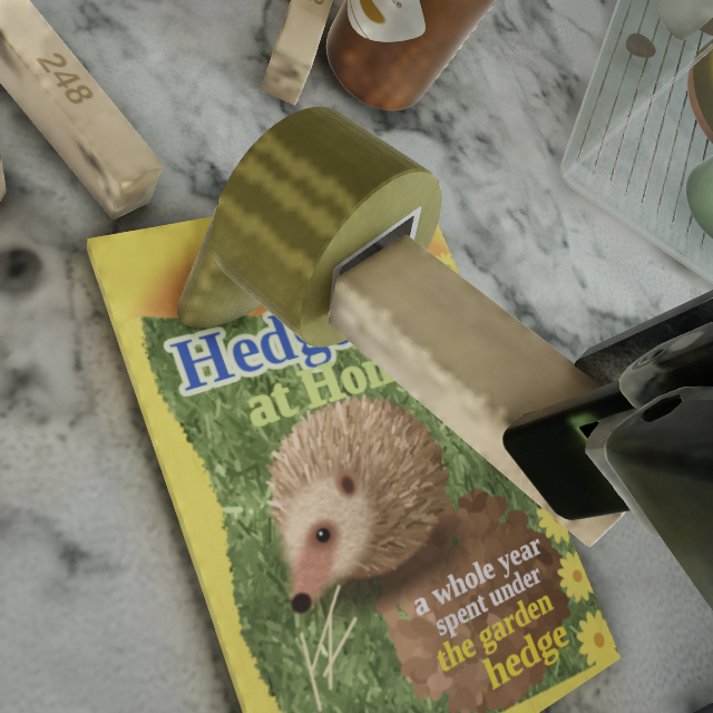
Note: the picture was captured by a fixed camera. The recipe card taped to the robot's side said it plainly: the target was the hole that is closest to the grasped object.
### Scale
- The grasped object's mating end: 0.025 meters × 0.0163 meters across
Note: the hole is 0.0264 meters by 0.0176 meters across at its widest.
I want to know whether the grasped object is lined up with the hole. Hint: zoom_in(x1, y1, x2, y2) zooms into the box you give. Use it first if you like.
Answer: zoom_in(230, 180, 540, 490)
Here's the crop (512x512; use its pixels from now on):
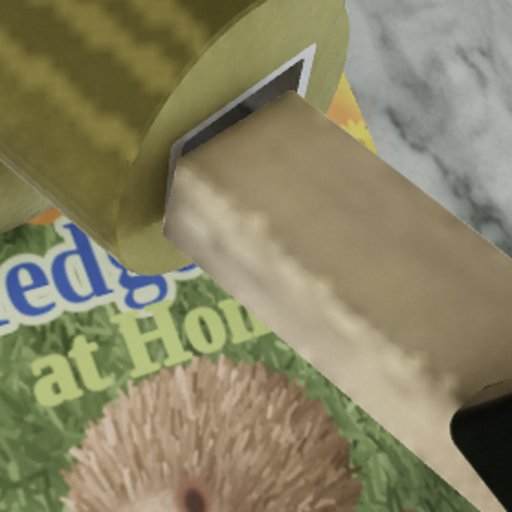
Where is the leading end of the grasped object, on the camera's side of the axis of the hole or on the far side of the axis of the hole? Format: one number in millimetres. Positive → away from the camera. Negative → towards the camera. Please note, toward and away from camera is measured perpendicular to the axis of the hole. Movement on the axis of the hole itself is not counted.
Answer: -4.7
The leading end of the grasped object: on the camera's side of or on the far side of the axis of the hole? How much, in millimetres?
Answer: Camera's side, 4.7 mm
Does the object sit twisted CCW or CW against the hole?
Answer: It sits twisted 6° CW.
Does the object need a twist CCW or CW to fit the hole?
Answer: It needs a 6° twist CCW.
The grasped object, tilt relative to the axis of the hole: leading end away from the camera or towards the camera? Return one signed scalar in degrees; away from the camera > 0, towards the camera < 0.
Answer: 0
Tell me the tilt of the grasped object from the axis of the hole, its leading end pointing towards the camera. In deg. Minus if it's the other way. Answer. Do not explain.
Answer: 0
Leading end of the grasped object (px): [225, 160]
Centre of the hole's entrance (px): [239, 139]
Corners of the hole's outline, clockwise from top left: [182, 140], [304, 56], [287, 138], [173, 221]
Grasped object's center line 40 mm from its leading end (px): [440, 329]
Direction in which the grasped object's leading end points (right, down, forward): [-0.71, -0.61, 0.35]
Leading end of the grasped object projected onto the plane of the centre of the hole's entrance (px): [213, 151]
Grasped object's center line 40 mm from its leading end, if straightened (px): [441, 327]
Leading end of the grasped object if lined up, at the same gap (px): [251, 148]
